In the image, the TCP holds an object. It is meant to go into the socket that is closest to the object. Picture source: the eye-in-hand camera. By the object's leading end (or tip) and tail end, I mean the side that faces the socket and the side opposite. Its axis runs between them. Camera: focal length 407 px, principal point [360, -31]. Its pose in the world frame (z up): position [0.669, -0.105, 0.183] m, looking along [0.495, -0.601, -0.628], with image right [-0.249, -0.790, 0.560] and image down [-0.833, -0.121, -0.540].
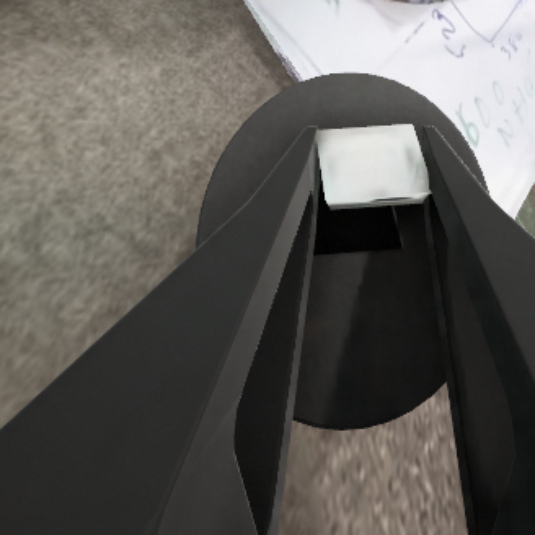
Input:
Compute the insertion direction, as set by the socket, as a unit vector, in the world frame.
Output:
[-0.10, -0.58, -0.81]
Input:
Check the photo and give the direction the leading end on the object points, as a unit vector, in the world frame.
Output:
[-0.11, -0.56, -0.82]
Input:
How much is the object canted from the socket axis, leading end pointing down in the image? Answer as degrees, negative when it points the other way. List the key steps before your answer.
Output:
Leading end at [371, 174]
10 mm back along its center line: [371, 166]
If it were straight, that would be at [371, 167]
The difference has a component of 0.6 px up in the image
At about 4.35 px/mm, that's 0.6 / 4.35 = 0.1 mm
Its tail end leans asin(0.1 / 10) = 1° that way, so its leading end points down in the image
So: 1
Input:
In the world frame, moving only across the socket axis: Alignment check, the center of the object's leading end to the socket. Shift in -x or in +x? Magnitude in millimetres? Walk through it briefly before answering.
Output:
Move right ≈ -7.0 mm, along [-0.25, -0.77, 0.59]
Move down in the image ≈ 9.0 mm, along [-0.96, 0.26, -0.07]
x: -7.0 × -0.25 + 9.0 × -0.96 = -6.9 mm
So: 6.9 mm -x
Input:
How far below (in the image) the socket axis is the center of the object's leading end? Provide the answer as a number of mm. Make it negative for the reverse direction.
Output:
-9.0
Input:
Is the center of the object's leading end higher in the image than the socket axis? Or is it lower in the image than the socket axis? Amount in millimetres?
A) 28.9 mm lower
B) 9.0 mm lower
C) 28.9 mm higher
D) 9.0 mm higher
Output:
D
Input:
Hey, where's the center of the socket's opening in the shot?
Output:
[345, 212]
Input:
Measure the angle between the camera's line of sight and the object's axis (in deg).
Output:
10
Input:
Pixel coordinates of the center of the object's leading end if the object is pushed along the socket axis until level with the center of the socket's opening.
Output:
[371, 174]
